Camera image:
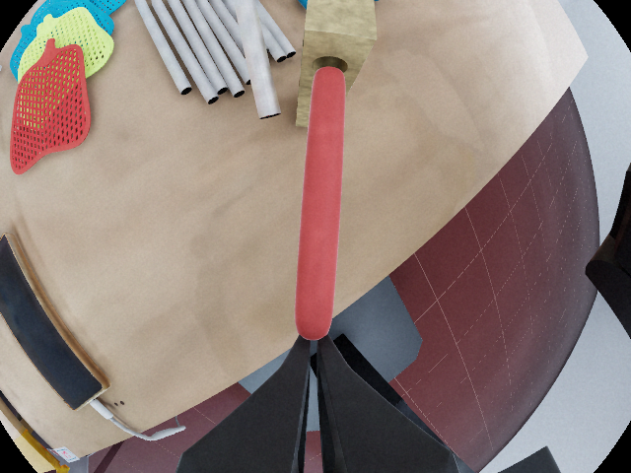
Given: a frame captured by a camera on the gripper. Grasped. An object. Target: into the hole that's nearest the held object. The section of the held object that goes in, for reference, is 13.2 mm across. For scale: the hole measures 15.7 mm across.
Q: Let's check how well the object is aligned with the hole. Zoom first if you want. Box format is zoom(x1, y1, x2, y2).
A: zoom(240, 30, 440, 230)
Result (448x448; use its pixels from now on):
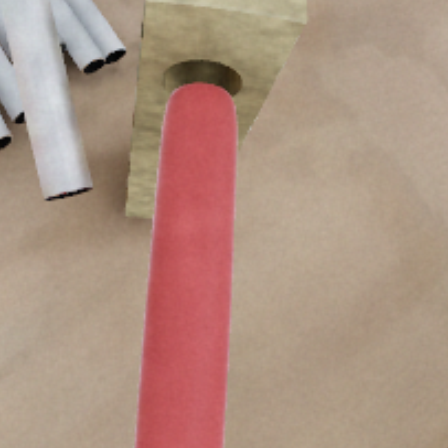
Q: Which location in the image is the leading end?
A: x=201, y=99
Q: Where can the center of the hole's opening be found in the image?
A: x=201, y=82
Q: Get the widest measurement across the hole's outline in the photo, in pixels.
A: 82
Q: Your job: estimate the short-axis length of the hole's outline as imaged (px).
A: 43
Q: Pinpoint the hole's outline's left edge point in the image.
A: x=160, y=81
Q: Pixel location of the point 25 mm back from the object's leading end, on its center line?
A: x=194, y=219
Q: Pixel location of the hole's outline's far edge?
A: x=200, y=102
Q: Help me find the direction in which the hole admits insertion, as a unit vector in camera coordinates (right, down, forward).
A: [0.05, -1.00, -0.08]
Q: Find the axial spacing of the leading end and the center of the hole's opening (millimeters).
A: 7.7
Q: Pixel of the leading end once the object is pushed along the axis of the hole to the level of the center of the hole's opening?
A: x=203, y=67
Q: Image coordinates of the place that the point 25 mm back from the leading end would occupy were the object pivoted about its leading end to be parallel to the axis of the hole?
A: x=196, y=222
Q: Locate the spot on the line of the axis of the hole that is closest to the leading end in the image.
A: x=200, y=114
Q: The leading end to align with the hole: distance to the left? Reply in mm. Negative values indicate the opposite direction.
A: 0.2
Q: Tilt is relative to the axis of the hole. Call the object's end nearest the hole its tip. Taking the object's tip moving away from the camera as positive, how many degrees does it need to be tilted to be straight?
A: -4°
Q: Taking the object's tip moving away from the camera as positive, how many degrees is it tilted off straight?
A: 4°
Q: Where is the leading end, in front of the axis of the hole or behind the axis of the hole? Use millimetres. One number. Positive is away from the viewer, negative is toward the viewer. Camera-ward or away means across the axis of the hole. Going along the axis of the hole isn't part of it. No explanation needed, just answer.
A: -5.5
